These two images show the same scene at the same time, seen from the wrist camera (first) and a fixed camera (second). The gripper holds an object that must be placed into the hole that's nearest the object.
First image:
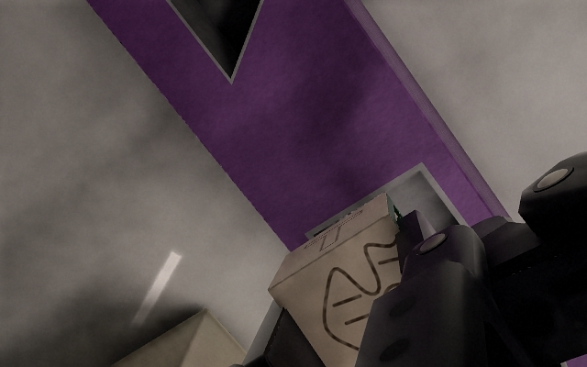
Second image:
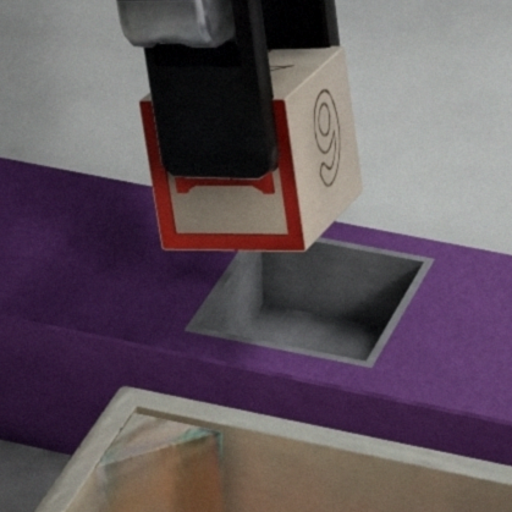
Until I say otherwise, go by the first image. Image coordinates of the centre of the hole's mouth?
(400, 250)
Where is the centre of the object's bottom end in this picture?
(367, 270)
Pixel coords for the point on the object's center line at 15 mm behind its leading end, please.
(366, 289)
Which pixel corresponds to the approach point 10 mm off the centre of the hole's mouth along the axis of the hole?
(400, 268)
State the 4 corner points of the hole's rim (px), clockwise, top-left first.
(312, 235), (420, 169), (489, 265), (381, 321)
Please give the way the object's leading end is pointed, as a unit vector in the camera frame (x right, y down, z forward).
[0.14, -0.15, 0.98]
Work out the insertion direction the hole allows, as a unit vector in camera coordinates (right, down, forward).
[0.15, -0.39, 0.91]
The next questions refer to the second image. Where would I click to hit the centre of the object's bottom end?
(264, 220)
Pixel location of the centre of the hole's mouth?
(311, 294)
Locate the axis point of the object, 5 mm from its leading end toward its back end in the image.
(260, 195)
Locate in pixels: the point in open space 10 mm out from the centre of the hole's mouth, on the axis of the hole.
(311, 250)
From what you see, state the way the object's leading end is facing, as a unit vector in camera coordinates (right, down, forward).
[0.13, 0.92, 0.36]
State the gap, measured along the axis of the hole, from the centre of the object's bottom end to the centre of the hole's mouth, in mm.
18.0 mm
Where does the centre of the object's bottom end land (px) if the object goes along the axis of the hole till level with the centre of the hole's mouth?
(265, 299)
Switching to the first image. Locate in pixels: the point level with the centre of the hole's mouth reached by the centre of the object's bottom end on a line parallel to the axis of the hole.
(370, 237)
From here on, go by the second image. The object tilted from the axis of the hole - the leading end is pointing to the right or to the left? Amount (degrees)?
Right, 7°
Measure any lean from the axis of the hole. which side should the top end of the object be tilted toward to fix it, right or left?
right
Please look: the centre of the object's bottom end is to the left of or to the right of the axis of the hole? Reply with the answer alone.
Left
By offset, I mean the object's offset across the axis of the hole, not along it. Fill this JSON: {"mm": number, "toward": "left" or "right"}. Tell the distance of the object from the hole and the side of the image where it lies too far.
{"mm": 8.9, "toward": "left"}
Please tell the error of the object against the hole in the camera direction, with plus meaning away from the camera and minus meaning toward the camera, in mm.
-1.6 mm
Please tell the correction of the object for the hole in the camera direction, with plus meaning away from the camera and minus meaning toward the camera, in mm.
+1.6 mm
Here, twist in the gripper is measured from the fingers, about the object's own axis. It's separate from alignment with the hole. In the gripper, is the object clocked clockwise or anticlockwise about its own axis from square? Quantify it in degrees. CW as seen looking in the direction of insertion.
Clockwise, 1°
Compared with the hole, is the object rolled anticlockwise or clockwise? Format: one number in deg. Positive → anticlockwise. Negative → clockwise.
-1
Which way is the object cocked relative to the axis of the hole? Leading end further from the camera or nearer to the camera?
Nearer
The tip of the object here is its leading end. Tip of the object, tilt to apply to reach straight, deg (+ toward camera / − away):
-12°
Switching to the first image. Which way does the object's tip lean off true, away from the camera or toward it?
Away
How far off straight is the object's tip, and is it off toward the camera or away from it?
14°, away from the camera
